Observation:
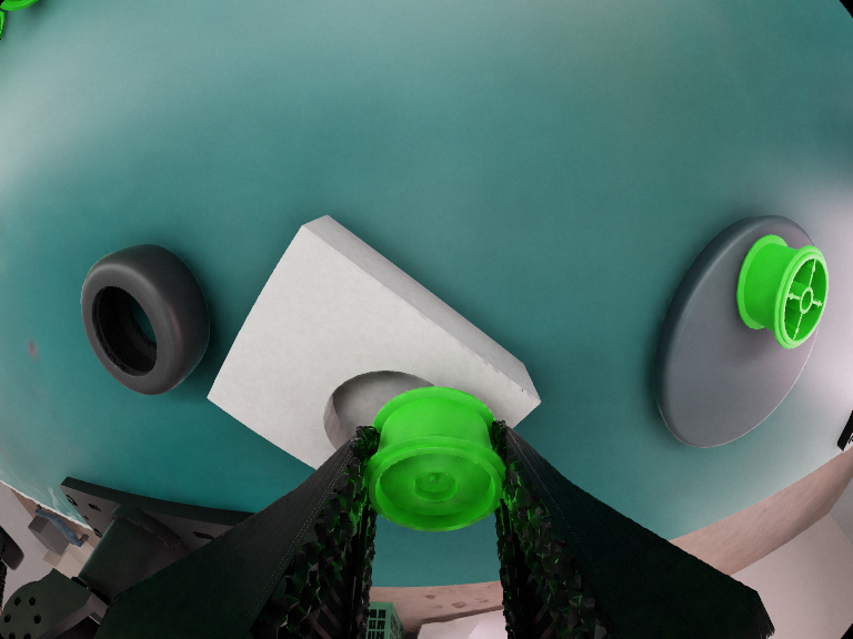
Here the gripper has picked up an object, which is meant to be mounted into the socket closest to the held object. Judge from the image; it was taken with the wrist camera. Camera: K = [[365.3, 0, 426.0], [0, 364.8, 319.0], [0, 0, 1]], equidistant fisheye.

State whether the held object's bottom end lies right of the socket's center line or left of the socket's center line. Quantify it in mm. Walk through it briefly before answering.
Leading end at (434, 435), socket at (390, 428)
Gap along the axis ≈ 2.4 mm
Pushed straight in, it lands at (434, 429)
Its miss has a component of 44.3 px right
Scale that way ≈ 3.58 px/mm
Offset = 44.3 / 3.58 = 12.4 mm
Final answer: right, 12.4 mm
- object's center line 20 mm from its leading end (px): (435, 489)
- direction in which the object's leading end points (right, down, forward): [0.01, -0.38, 0.92]
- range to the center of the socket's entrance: 10.4 cm
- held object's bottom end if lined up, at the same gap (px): (389, 434)
